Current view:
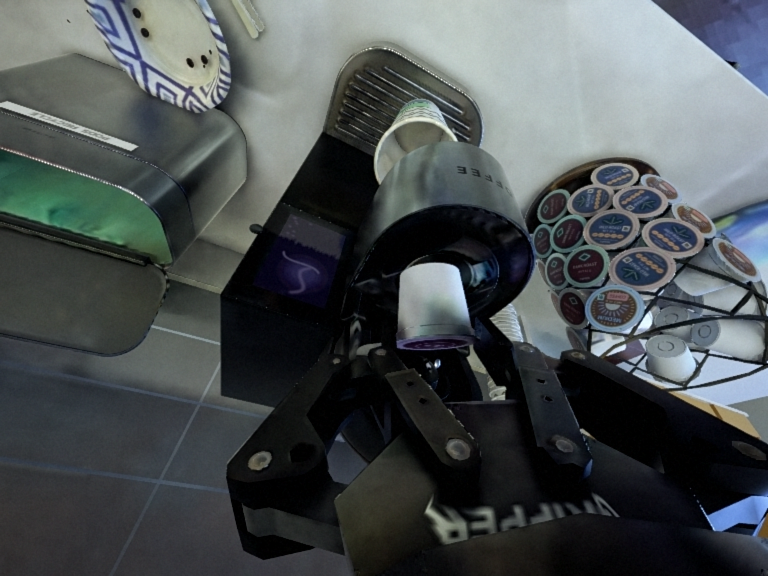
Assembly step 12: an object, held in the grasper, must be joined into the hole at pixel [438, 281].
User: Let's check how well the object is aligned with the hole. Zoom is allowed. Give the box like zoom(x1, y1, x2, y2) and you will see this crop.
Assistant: zoom(290, 140, 540, 390)
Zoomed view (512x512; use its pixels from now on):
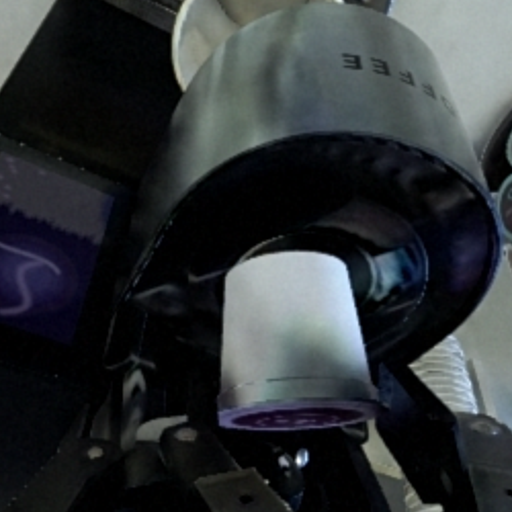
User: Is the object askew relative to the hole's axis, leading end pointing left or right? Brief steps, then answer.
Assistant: Leading end at (284, 274)
30 mm back along its center line: (293, 369)
If it were straight, that would be at (286, 352)
The difference has a component of 5.8 px right
At about 3.58 px/mm, that's 5.8 / 3.58 = 1.6 mm
Its tail end leans asin(1.6 / 30) = 3° that way, so its leading end points left
So: Left
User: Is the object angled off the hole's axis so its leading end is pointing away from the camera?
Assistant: No
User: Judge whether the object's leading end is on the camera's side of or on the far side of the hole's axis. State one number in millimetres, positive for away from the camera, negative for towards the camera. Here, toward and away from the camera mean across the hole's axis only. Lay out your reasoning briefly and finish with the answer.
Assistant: Leading end at (284, 274), hole at (304, 289)
Gap along the axis ≈ 18.3 mm
Pushed straight in, it lands at (284, 235)
Its miss has a component of 55.6 px towards the camera
Scale that way ≈ 2.06 px/mm
Offset = 55.6 / 2.06 = 27.0 mm
So: -27.0
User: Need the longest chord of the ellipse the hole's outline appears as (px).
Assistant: 153
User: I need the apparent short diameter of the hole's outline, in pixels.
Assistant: 102
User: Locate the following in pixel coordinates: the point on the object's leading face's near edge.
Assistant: (284, 249)
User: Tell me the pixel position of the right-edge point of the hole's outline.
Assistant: (382, 286)
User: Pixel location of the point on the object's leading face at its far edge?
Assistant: (285, 295)
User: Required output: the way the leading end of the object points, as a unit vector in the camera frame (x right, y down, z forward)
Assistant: [-0.03, -0.94, 0.34]
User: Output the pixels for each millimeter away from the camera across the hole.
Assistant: 1.9
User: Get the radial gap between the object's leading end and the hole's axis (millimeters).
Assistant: 27.7
